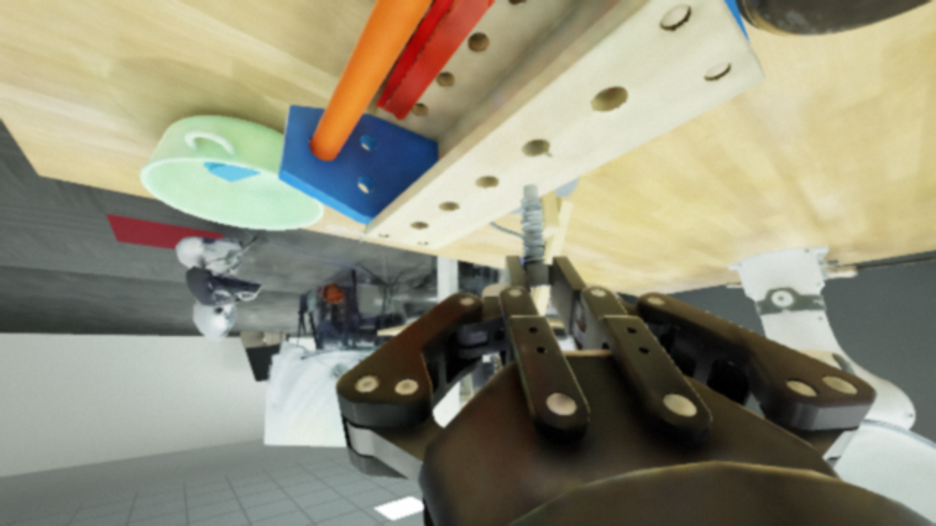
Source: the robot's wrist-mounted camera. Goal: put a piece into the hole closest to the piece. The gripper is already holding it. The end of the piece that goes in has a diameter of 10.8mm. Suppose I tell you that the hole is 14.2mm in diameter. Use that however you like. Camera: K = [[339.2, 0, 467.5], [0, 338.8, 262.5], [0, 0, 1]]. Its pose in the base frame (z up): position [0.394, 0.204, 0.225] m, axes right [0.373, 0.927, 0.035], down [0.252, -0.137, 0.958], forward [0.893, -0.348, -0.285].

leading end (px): (530, 186)
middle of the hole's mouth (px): (536, 148)
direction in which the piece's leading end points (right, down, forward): [-0.03, -0.99, 0.12]
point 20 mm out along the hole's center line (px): (539, 183)
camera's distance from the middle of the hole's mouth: 18.6 cm
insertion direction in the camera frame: [-0.04, -0.96, 0.28]
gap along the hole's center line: 19 mm
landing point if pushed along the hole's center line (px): (527, 154)
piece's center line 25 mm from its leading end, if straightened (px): (534, 232)
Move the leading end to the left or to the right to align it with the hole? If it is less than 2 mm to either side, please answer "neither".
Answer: right
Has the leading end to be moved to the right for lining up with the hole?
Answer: yes
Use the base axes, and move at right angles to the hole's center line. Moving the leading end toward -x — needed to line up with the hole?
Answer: yes
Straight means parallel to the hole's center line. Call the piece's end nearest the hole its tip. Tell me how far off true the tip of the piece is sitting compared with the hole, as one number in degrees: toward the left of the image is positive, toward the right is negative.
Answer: -3°
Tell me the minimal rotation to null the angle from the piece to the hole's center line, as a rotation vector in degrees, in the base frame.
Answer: [-4, -9, 0]
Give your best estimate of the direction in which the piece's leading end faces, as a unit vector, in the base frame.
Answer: [-0.15, 0.07, -0.99]
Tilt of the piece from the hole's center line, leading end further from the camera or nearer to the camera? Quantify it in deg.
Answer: nearer, 9°
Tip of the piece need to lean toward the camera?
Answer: No
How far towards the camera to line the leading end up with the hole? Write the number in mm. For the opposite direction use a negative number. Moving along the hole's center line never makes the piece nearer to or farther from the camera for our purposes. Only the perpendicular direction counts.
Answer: 4
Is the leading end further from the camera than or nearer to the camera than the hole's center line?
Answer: further
